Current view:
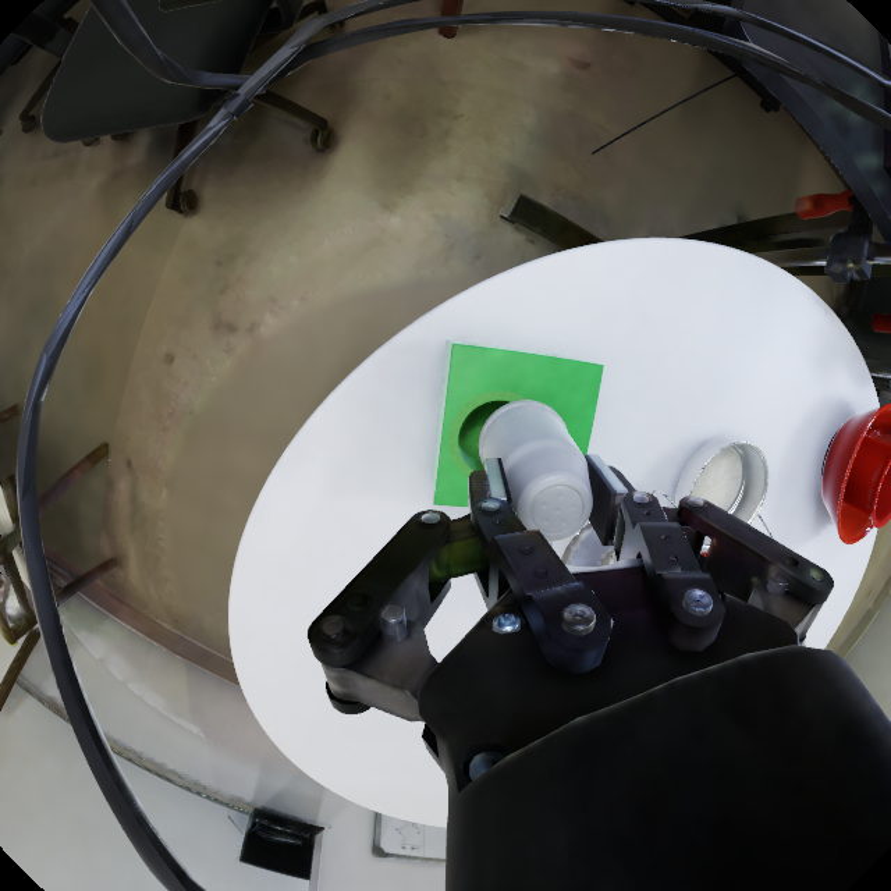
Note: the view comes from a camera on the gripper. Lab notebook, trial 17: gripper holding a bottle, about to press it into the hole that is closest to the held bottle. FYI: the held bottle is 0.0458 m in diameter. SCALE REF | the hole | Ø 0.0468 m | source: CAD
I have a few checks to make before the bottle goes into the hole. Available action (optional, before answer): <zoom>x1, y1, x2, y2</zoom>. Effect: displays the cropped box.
<zoom>430, 300, 680, 550</zoom>
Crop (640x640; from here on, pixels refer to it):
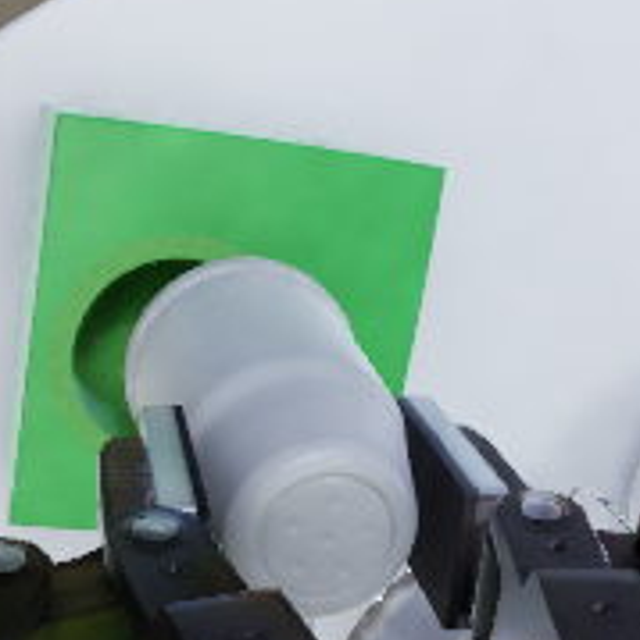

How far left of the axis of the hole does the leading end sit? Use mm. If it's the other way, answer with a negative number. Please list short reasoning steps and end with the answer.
Leading end at (239, 368), hole at (174, 358)
Gap along the axis ≈ 33.3 mm
Pushed straight in, it lands at (202, 325)
Its miss has a component of 26.9 px right
Scale that way ≈ 4.31 px/mm
Offset = 26.9 / 4.31 = 6.2 mm
Answer: -6.2

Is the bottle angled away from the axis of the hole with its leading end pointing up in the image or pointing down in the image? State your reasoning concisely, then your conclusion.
Leading end at (239, 368)
50 mm back along its center line: (293, 473)
If it were straight, that would be at (320, 464)
The difference has a component of 8.2 px down in the image
At about 6.02 px/mm, that's 8.2 / 6.02 = 1.4 mm
Its tail end leans asin(1.4 / 50) = 2° that way, so its leading end points up in the image
Answer: Up

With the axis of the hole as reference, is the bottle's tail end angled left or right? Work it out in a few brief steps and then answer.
Leading end at (239, 368)
50 mm back along its center line: (293, 473)
If it were straight, that would be at (320, 464)
The difference has a component of 25.7 px left
At about 6.14 px/mm, that's 25.7 / 6.14 = 4.2 mm
Its tail end leans asin(4.2 / 50) = 5° that way, so its leading end points right
Answer: Left

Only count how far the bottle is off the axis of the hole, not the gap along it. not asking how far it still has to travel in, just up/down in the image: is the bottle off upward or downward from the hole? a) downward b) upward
b

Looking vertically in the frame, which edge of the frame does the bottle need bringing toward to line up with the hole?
The bottom edge

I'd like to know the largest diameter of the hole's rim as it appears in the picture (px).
205

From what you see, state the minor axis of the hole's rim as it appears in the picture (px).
191

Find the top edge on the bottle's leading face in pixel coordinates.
(246, 255)

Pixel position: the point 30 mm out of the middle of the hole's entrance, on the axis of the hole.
(203, 401)

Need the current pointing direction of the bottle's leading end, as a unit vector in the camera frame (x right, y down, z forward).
[0.01, -0.33, 0.95]
